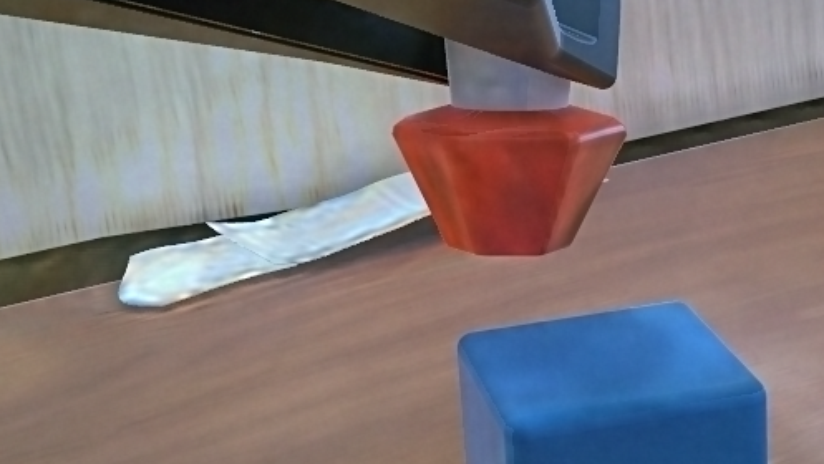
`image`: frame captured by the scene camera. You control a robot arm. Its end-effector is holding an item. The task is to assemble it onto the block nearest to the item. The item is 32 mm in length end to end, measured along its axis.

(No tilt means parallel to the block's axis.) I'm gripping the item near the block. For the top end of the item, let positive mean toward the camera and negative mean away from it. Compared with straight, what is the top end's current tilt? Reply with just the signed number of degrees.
-12
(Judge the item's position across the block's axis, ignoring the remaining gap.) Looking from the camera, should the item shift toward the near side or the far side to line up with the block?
Near side
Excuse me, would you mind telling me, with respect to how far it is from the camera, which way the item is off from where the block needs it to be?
Too far from the camera
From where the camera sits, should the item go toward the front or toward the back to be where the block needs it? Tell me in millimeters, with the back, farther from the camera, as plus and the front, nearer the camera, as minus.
-15.1 mm
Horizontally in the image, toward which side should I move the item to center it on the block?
The right.
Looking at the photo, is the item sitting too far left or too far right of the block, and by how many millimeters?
Too far left, 10.9 mm
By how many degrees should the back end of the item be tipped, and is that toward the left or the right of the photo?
4°, toward the left.
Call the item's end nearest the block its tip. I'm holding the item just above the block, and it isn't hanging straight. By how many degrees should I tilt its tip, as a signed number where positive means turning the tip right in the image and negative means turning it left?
4°
